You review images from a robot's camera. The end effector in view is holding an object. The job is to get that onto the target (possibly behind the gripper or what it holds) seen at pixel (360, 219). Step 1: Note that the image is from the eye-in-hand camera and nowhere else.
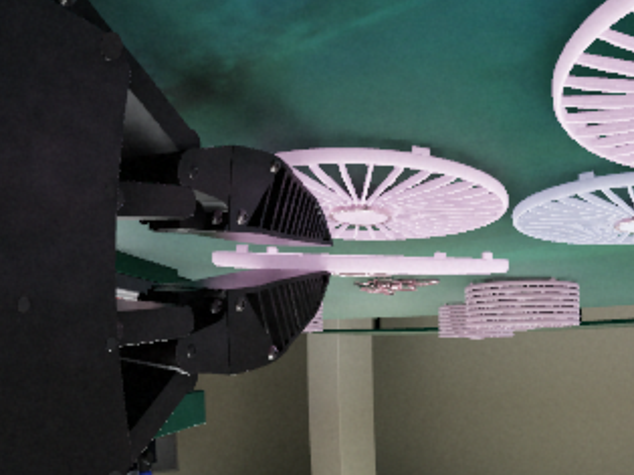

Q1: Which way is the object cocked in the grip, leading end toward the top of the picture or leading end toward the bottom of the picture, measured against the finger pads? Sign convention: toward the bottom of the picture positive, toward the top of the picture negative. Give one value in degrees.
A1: -89

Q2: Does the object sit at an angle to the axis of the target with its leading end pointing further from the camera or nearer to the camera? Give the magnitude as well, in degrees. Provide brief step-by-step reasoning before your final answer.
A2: If it were straight, the object would be seen about 80° from end-on
It's seen about 90° from end-on
Its back end leans 90 - 80 = 10° further from the camera, so its leading end points nearer to the camera
Final answer: Nearer, 10°

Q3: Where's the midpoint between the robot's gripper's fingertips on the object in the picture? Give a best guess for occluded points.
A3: (298, 256)

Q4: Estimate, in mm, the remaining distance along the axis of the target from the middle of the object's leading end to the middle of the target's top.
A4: 14.3 mm

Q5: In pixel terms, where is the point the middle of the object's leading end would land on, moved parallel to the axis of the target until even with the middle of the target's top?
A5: (361, 220)

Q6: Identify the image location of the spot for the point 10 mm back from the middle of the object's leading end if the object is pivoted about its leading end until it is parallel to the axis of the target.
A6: (360, 270)

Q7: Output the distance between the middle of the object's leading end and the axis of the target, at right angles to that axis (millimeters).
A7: 2.6 mm
